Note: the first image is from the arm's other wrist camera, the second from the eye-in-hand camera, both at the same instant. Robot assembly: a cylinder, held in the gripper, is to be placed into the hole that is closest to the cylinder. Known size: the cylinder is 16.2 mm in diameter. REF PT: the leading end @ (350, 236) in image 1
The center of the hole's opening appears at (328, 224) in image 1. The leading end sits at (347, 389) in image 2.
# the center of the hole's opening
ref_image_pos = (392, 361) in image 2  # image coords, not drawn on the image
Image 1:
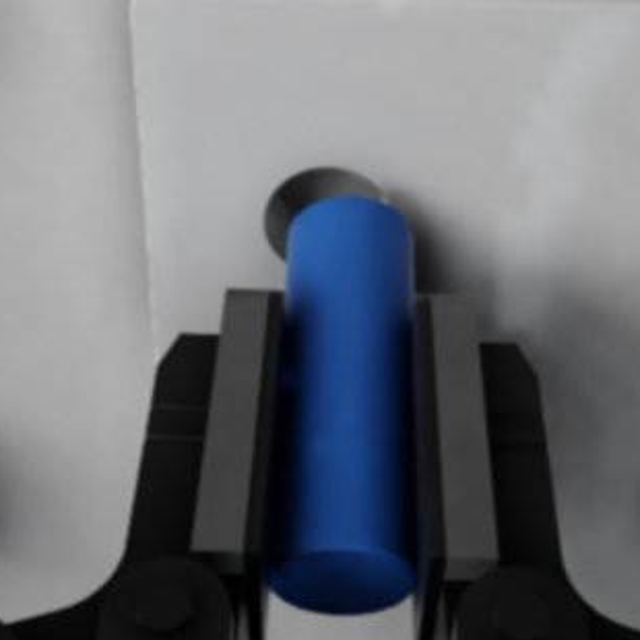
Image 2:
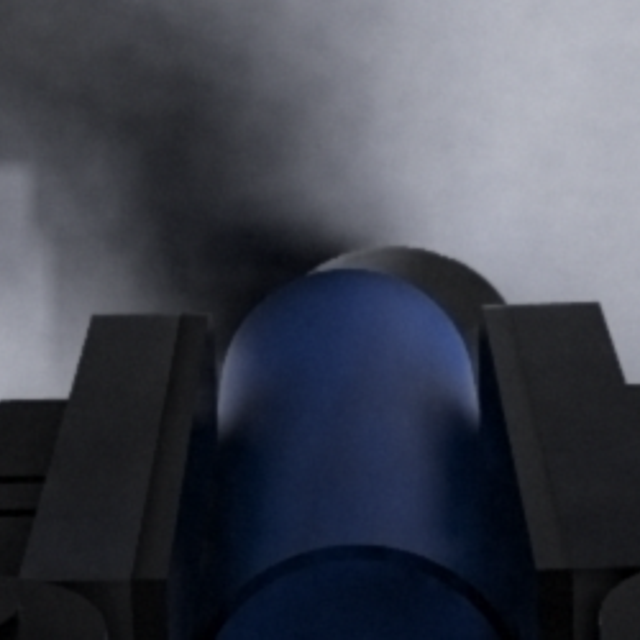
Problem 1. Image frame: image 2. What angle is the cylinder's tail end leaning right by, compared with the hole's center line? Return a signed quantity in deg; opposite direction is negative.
+1
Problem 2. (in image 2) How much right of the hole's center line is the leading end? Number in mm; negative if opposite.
-3
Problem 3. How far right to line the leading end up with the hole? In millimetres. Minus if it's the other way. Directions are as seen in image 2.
+3
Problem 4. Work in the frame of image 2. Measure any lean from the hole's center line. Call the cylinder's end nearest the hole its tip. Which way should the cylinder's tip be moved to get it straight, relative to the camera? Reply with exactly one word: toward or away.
toward
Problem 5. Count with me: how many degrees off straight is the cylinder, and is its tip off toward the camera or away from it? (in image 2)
15 degrees, away from the camera.
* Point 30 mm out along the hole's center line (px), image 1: (324, 366)
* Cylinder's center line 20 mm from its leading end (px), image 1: (347, 360)
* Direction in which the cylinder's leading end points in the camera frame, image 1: [0.02, -0.77, 0.63]
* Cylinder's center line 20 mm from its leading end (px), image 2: (350, 498)
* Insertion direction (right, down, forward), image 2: [0.00, -0.36, 0.93]
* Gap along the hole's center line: 3 mm
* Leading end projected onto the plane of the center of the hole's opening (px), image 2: (346, 363)
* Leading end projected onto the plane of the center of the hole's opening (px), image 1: (350, 224)
